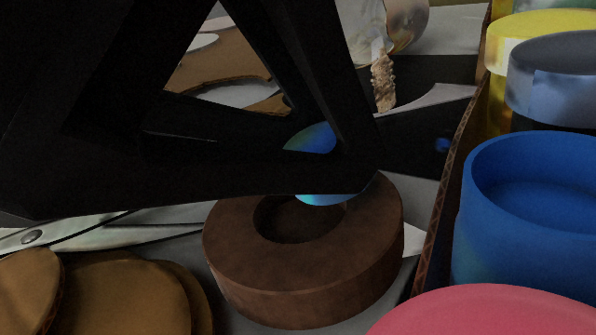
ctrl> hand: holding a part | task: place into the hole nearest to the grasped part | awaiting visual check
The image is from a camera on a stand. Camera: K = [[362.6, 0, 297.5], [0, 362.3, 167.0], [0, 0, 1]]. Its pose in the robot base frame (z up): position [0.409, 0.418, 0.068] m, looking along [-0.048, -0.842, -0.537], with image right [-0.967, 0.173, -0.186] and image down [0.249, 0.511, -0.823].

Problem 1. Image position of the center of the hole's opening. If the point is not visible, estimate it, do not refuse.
[299, 209]
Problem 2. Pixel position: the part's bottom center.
[333, 173]
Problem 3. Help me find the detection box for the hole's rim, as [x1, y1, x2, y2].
[252, 180, 346, 244]
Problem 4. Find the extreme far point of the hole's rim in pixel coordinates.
[295, 182]
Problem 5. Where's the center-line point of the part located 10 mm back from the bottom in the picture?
[324, 149]
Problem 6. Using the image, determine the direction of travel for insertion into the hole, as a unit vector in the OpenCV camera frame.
[0.19, 0.82, 0.54]
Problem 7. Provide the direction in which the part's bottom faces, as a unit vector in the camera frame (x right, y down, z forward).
[0.34, 0.76, 0.56]
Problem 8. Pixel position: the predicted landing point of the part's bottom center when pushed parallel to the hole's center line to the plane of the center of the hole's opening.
[335, 185]
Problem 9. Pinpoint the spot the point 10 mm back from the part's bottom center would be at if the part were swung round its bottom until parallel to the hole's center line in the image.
[329, 147]
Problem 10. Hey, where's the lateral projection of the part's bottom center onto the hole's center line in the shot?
[296, 197]
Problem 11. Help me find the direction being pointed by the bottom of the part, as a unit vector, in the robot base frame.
[-0.16, -0.03, -0.99]
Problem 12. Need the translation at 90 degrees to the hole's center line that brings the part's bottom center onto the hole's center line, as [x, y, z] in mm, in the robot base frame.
[13.6, 7.0, 0.0]
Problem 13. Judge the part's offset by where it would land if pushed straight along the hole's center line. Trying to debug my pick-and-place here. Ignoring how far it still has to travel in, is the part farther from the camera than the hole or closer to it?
Farther
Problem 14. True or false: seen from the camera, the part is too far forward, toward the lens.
False
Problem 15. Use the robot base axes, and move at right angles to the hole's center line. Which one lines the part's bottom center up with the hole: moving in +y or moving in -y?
+y
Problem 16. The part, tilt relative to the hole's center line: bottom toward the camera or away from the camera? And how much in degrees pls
away, 2.6 degrees
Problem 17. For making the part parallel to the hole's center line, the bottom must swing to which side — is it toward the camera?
yes
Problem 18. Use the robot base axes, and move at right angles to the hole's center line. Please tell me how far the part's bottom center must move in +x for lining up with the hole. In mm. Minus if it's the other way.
+14
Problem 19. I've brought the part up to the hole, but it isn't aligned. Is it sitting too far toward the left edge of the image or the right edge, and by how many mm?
The right edge, 13 mm
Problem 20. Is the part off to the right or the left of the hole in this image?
The right
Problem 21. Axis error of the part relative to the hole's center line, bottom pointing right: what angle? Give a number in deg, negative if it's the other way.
+9.1
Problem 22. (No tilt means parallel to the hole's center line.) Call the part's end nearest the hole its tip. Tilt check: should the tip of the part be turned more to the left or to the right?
left
